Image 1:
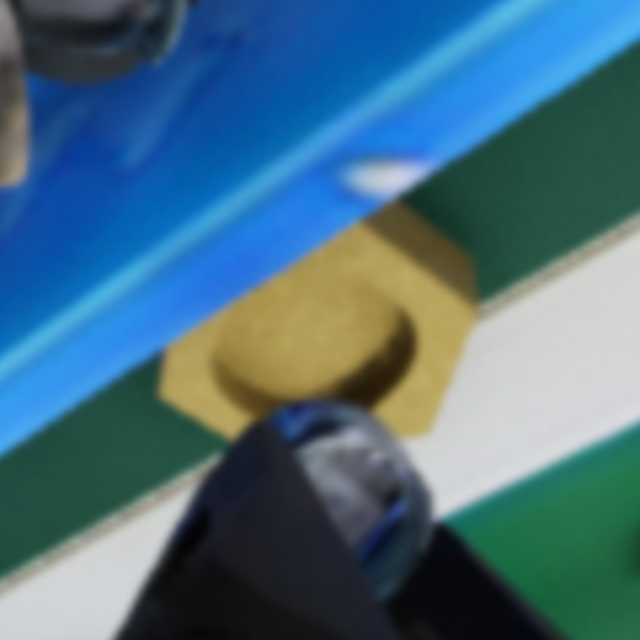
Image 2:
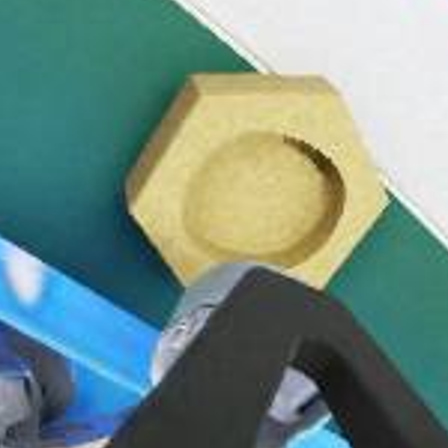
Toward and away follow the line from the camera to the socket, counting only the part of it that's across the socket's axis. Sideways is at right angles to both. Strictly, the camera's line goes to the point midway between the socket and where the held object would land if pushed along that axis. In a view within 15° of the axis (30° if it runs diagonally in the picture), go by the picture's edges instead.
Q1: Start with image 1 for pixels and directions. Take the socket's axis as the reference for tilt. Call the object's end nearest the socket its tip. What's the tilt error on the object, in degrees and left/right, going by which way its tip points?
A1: 10° left
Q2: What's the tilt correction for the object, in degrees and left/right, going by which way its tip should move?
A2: 10° right
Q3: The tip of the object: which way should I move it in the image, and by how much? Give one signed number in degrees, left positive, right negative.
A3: -10°
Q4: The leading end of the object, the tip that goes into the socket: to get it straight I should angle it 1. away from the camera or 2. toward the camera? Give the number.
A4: 2
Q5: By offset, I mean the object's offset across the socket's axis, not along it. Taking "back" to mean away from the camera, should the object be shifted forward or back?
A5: back
